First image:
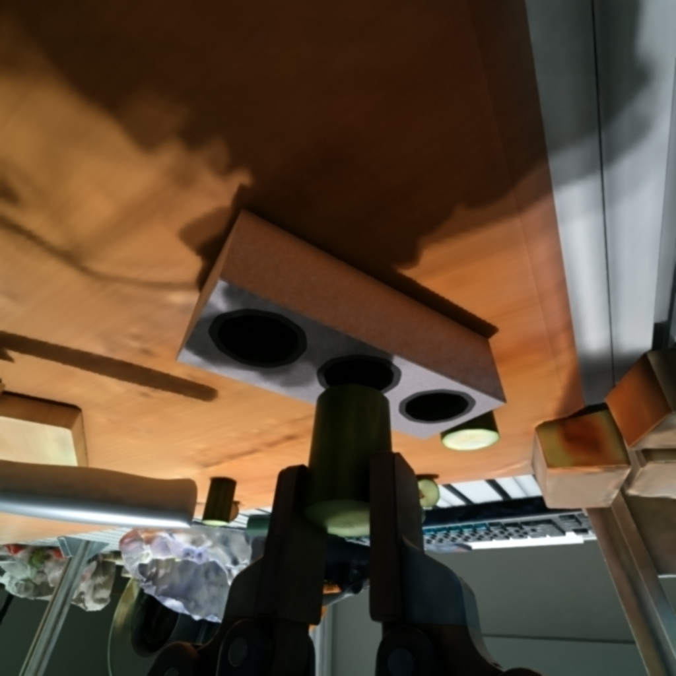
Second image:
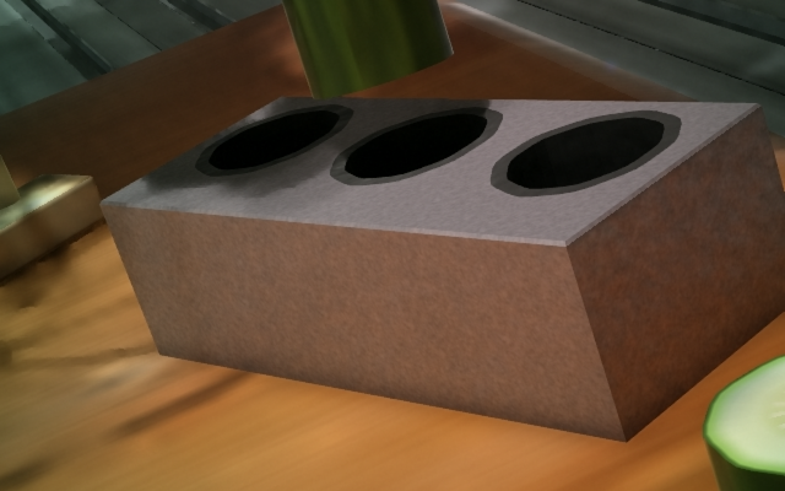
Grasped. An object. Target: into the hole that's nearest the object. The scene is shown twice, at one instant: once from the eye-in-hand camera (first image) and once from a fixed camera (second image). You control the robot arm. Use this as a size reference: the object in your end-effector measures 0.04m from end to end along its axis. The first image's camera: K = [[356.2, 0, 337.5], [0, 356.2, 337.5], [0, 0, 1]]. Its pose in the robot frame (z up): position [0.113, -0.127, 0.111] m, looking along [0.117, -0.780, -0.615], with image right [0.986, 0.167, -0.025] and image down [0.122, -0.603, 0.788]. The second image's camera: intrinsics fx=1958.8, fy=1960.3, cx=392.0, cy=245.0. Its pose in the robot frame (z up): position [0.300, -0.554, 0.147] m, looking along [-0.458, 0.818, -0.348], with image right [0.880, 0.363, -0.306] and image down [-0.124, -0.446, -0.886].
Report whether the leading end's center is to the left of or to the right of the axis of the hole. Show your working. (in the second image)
Leading end at [382, 76], hole at [415, 145]
Gap along the axis ≈ 13.8 mm
Pushed straight in, it lands at [405, 143]
Its miss has a component of 9.0 px to the left
Scale that way ≈ 5.36 px/mm
Offset = 9.0 / 5.36 = 1.7 mm
So: Left
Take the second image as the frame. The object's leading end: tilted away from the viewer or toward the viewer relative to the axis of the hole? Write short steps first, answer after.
If it were straight, the object would be seen about 74° from end-on
It's seen about 84° from end-on
Its back end leans 84 - 74 = 10° away from the viewer, so its leading end points toward the viewer
So: Toward
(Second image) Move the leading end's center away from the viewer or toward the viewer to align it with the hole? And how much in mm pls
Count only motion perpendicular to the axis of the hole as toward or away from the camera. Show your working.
The second image: leading end at [382, 76], hole at [415, 145]
The first image: leading end at [352, 407], hole at [358, 378]
Let g be the gap along the axis, d the offset away from the second image's camera, and s the offset to the right in the second image
s ≈ -1.7 mm
In the second image it looks 14.0 mm out along the axis: 0.95 g + 0.31 d = 14.0
In the first image it looks 10.6 mm out along the axis: 0.85 g - 0.5 d - 0.14 s = 10.6
Solving: g = 13.8 mm, d = 2.8 mm
So: Toward, 2.8 mm
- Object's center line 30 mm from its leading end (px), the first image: [349, 486]
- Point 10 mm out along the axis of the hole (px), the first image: [359, 400]
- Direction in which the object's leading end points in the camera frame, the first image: [0.06, -0.67, 0.74]
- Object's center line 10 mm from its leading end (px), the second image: [365, 24]
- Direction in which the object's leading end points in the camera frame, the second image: [0.30, 0.94, 0.18]
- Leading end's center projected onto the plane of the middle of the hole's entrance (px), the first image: [352, 375]
